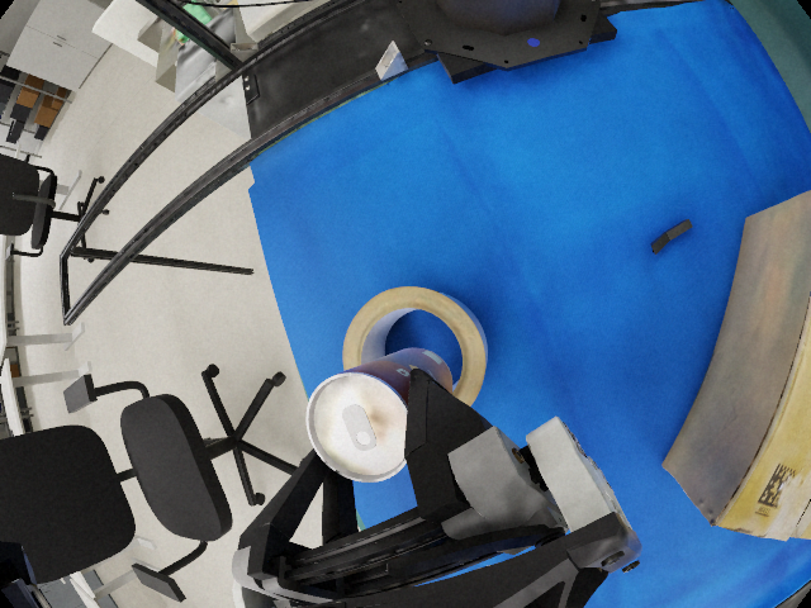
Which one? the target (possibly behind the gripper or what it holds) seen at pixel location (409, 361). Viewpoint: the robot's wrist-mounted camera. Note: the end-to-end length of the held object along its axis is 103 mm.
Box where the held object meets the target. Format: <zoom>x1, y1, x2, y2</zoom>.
<zoom>290, 250, 570, 530</zoom>
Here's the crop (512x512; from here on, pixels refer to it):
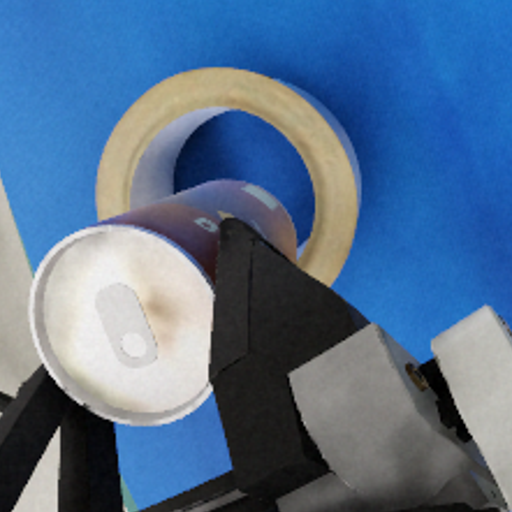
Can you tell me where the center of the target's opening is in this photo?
x=217, y=205
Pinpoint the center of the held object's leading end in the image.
x=233, y=243
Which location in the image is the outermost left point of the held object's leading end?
x=172, y=239
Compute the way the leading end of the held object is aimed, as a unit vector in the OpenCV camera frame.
[0.29, 0.02, 0.96]
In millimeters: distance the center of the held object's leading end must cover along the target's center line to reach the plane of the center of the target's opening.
Can't tell exactly from this far: about 0 to 9 mm. A closer look would settle it.
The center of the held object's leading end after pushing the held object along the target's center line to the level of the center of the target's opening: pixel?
x=235, y=241
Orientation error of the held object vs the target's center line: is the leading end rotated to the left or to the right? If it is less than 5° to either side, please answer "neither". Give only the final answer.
neither
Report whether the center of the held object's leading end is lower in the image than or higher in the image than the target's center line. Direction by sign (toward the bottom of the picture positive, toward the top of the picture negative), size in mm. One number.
14
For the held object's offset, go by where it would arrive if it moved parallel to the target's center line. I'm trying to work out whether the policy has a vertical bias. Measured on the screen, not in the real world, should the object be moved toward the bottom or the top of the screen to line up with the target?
Top
